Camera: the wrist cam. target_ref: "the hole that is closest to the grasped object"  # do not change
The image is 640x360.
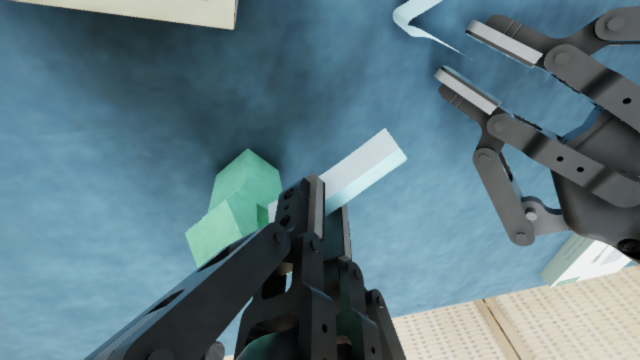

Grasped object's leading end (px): (279, 223)
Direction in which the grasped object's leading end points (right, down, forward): [-0.77, 0.57, 0.29]
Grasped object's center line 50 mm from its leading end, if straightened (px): (350, 172)
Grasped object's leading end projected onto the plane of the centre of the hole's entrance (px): (273, 227)
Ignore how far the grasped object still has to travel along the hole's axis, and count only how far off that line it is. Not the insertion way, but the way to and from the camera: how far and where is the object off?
1.9 mm too far from the camera
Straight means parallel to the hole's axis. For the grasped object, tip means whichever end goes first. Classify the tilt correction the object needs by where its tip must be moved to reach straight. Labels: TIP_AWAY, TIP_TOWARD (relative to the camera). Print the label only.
TIP_AWAY
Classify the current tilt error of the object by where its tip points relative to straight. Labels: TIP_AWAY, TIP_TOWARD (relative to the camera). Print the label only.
TIP_TOWARD
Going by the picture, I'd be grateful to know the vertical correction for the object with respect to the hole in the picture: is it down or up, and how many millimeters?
Up, 3.3 mm
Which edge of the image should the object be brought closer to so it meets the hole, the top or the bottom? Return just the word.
top
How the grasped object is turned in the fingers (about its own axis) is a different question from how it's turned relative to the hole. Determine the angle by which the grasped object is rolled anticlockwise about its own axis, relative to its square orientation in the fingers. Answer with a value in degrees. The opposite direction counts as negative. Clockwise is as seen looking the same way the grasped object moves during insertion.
2.0
